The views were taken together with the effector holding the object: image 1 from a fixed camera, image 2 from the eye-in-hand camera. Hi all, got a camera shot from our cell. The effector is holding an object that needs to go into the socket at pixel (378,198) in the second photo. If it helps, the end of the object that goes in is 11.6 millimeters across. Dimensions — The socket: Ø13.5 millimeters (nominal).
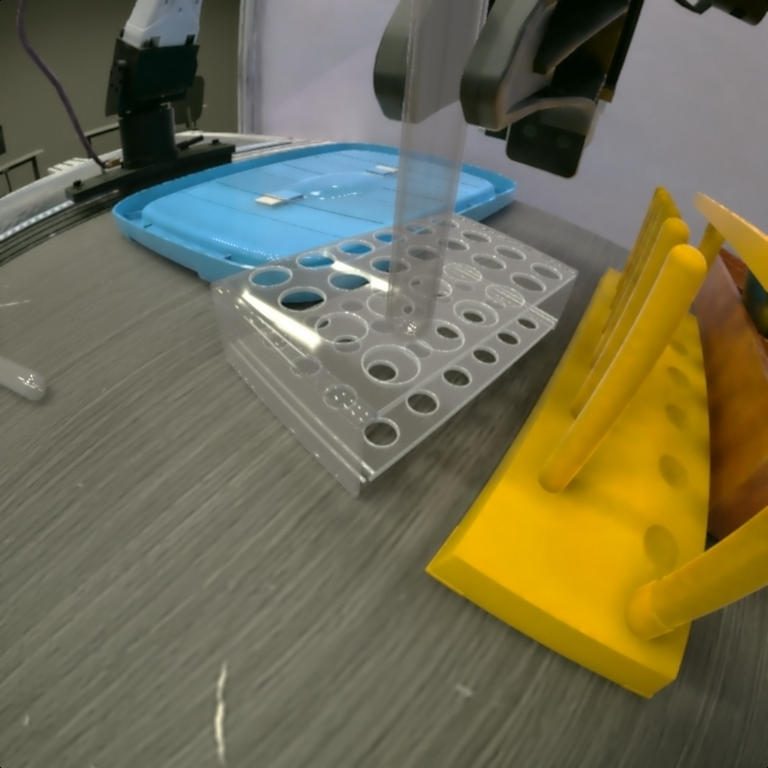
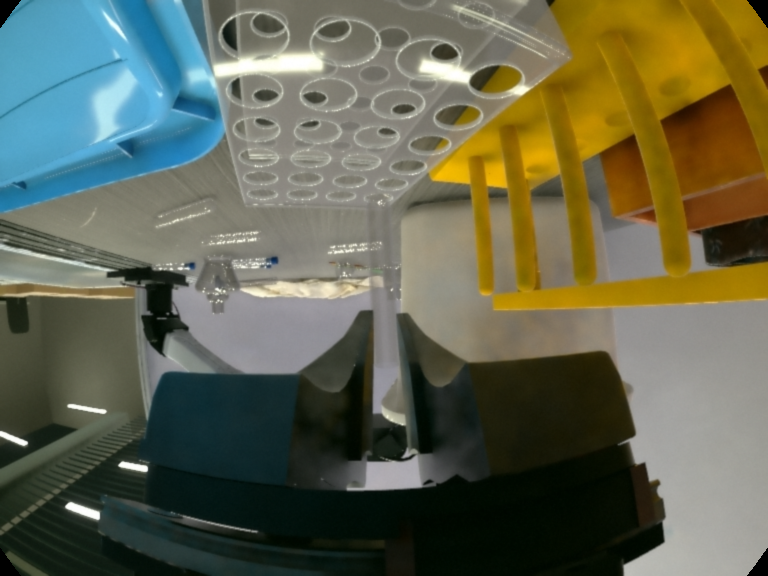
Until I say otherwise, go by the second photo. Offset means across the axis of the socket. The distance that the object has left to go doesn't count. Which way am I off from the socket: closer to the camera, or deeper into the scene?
Closer to the camera.
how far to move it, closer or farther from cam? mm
farther, 9.3 mm
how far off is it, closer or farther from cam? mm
closer, 9.3 mm
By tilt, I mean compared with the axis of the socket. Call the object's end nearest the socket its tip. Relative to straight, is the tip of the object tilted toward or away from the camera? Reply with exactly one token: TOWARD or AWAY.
TOWARD
